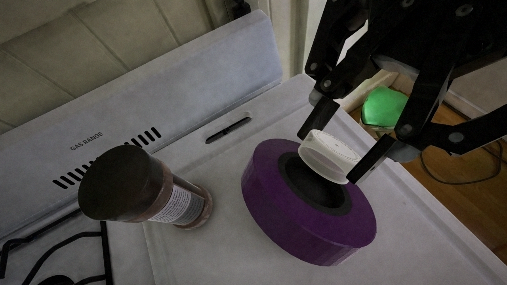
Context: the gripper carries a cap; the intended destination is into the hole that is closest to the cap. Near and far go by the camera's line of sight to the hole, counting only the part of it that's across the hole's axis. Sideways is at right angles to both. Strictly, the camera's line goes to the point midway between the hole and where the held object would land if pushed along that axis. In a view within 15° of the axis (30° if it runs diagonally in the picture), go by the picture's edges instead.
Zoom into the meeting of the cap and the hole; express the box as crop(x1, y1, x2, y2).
crop(230, 100, 360, 230)
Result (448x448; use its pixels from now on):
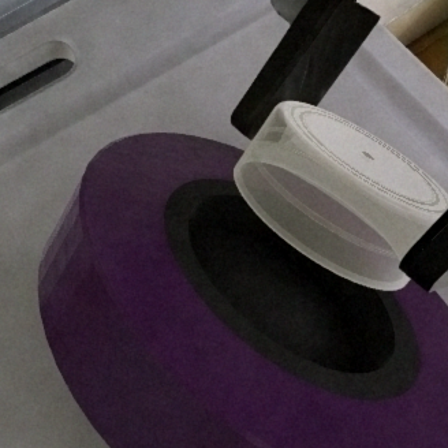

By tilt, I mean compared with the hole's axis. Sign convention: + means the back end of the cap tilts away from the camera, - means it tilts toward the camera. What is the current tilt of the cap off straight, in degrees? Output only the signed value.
+4.3

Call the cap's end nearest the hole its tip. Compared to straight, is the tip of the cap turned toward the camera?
Yes

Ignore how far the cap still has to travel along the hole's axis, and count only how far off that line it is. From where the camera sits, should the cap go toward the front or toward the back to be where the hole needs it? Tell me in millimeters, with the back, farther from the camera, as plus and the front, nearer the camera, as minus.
-18 mm

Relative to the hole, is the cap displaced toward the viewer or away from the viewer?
Away from the viewer

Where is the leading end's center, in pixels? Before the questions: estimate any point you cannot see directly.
(318, 219)

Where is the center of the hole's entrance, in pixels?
(290, 273)

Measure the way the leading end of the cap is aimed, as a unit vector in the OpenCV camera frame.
[-0.43, 0.80, 0.43]

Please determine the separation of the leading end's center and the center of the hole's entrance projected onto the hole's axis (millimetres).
6

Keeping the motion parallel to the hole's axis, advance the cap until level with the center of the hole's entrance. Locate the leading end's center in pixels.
(304, 236)
